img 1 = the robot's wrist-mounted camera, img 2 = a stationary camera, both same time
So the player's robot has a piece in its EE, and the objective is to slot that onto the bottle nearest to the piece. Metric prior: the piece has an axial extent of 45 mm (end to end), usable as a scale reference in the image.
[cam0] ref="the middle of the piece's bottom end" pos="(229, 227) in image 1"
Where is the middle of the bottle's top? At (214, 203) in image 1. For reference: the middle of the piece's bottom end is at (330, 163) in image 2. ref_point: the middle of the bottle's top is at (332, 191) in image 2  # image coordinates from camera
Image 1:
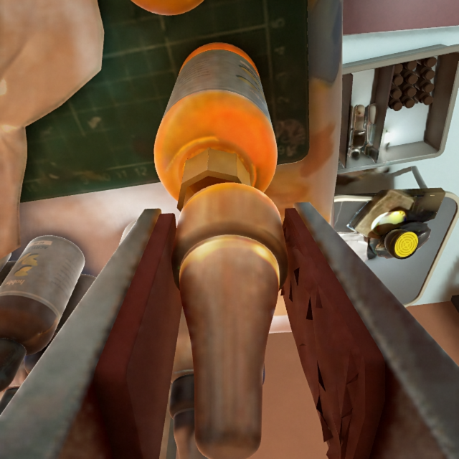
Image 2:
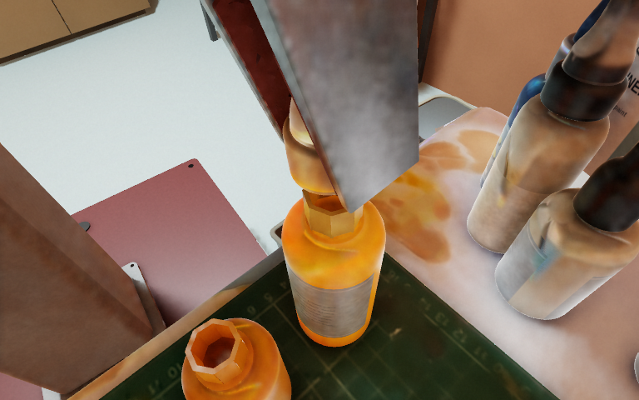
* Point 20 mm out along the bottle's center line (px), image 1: (211, 263)
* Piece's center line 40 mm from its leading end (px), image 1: (228, 409)
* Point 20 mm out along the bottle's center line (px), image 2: (332, 137)
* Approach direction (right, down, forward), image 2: [0.04, 0.64, 0.77]
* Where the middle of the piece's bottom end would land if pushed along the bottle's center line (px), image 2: (330, 181)
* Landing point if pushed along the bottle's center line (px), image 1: (229, 208)
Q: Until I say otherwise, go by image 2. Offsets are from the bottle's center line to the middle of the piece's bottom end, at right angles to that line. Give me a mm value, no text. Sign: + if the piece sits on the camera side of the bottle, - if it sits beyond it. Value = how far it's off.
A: -3.9
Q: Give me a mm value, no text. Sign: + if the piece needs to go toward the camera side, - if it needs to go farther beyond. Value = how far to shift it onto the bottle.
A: 3.9
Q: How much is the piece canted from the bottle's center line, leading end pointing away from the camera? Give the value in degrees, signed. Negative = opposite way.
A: 3
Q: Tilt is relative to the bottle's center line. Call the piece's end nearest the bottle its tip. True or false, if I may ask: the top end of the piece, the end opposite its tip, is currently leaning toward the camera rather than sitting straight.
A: True
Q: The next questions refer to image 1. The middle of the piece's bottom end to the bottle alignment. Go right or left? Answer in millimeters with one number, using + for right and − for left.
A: -3.7
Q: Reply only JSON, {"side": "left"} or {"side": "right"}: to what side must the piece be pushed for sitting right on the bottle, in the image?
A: {"side": "left"}
